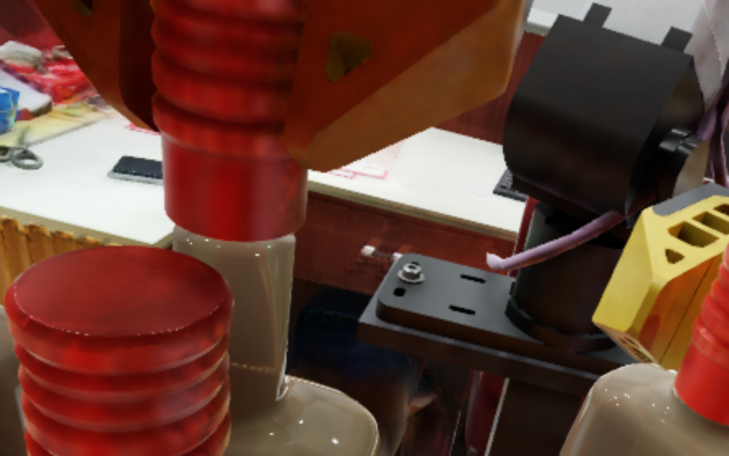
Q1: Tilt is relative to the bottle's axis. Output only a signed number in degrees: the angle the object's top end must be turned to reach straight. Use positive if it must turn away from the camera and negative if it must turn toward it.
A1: 1.8
